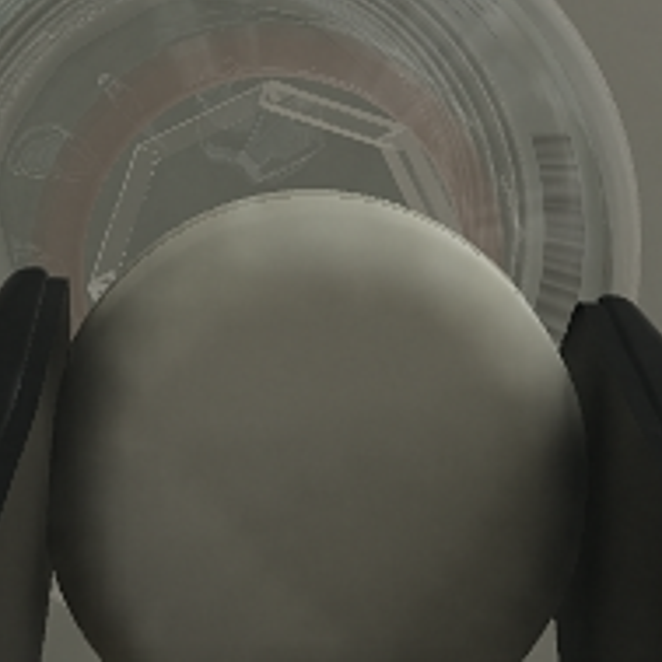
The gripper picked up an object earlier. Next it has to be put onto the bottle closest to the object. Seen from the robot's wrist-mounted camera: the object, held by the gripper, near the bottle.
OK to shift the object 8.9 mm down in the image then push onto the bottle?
Not yet. That move goes the wrong way. Tilt the object's tail end 4° up in the image, pivoting on its leading end. Shift the object 8.9 mm up in the image. Then guide it straight on.
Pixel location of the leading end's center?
(309, 448)
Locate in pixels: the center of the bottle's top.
(284, 274)
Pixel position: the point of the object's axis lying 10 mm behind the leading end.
(319, 486)
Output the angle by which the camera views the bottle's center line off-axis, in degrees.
4
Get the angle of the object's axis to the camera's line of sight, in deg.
11
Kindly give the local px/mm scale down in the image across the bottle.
16.6
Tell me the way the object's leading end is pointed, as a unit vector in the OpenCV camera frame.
[-0.10, -0.01, 0.99]
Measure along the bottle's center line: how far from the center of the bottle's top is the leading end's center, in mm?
Can't tell exactly when looking along the axis: probably 1 to 15 mm. A look from the side would settle it.
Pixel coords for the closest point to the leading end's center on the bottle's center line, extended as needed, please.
(296, 285)
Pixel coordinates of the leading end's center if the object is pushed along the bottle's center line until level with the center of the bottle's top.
(296, 422)
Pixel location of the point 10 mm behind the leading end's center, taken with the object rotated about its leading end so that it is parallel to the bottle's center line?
(322, 473)
